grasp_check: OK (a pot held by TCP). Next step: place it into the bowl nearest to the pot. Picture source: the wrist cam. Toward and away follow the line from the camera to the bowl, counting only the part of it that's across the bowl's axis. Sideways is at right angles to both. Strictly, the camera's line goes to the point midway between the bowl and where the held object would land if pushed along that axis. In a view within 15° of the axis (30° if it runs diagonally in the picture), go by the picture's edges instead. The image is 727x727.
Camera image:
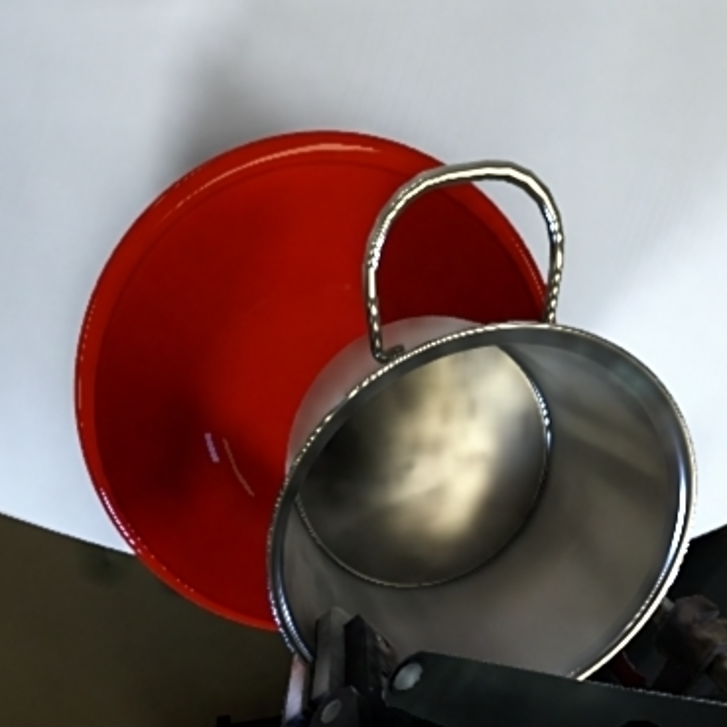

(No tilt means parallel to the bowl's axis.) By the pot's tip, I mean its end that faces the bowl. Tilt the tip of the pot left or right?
Left
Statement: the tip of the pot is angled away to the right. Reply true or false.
true
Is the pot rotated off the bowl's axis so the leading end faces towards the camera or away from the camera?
Away
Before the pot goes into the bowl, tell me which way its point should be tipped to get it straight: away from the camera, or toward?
Toward
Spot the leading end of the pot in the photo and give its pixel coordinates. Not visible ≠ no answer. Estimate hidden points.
[423, 476]
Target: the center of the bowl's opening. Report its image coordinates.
[351, 468]
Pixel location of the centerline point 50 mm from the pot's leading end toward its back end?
[464, 541]
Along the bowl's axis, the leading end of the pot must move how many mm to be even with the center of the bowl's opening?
15 mm
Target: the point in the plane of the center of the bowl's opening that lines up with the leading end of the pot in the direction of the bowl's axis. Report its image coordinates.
[409, 456]
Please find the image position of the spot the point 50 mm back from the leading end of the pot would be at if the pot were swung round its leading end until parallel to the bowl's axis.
[487, 564]
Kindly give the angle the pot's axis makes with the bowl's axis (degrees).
12 degrees
